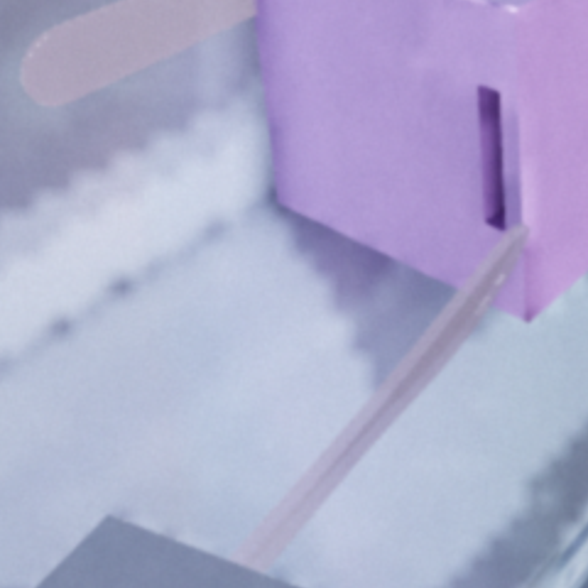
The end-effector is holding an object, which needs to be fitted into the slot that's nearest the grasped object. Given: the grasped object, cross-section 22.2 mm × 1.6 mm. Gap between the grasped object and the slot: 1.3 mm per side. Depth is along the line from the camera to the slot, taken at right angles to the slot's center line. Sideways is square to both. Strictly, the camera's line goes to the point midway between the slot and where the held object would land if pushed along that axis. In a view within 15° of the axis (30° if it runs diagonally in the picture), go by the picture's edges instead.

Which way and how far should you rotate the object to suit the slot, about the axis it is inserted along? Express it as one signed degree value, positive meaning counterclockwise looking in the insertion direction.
+22°
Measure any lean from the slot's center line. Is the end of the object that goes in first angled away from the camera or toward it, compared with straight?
away
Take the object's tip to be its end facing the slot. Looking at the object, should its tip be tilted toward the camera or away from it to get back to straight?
toward
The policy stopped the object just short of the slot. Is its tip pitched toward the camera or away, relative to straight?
Its tip is pitched away from the camera.
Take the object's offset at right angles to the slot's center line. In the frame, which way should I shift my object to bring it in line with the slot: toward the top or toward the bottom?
top
